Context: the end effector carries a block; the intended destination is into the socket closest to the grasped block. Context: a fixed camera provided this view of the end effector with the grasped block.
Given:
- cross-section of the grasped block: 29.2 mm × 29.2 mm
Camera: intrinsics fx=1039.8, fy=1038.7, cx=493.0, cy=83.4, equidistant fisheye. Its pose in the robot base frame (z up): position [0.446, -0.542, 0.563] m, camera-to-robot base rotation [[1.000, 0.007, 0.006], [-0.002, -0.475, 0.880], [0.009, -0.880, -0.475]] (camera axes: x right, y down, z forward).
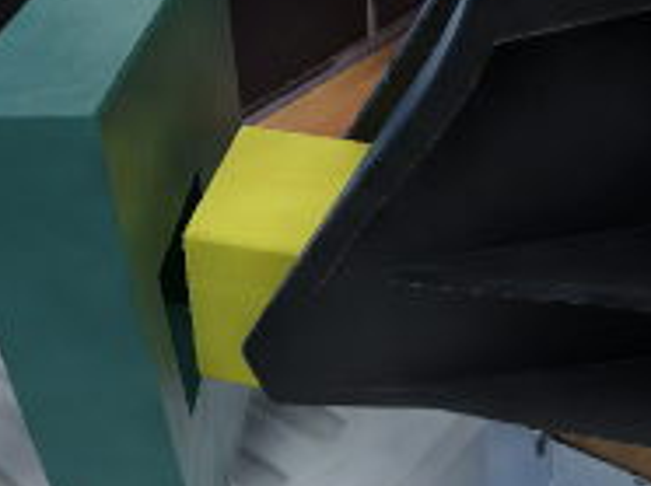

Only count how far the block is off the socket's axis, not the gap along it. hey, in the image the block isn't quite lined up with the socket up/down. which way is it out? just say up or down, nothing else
up
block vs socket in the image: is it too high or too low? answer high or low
high
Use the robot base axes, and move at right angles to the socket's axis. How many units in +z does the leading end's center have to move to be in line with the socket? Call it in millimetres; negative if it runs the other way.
-10.1
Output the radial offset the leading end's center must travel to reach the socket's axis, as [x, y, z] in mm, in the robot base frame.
[0.0, 1.4, -10.1]
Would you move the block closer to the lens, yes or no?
No
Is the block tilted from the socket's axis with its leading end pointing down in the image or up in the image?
Up
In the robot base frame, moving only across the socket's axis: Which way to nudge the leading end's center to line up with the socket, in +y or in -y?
+y
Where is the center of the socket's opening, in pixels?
(193, 292)
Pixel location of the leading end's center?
(218, 249)
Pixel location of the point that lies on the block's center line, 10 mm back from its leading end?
(279, 259)
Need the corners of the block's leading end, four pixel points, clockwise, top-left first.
(241, 123), (248, 261), (198, 377), (181, 233)
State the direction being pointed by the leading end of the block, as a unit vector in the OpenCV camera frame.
[-0.99, -0.13, 0.03]
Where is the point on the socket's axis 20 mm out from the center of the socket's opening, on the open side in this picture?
(311, 293)
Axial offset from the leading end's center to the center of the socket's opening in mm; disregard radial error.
6.1 mm
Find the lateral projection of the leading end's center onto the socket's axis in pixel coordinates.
(229, 292)
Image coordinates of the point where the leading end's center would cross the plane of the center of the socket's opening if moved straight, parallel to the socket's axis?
(181, 248)
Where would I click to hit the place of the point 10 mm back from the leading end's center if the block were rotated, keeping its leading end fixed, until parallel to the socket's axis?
(280, 249)
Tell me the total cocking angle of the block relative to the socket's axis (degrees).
9°
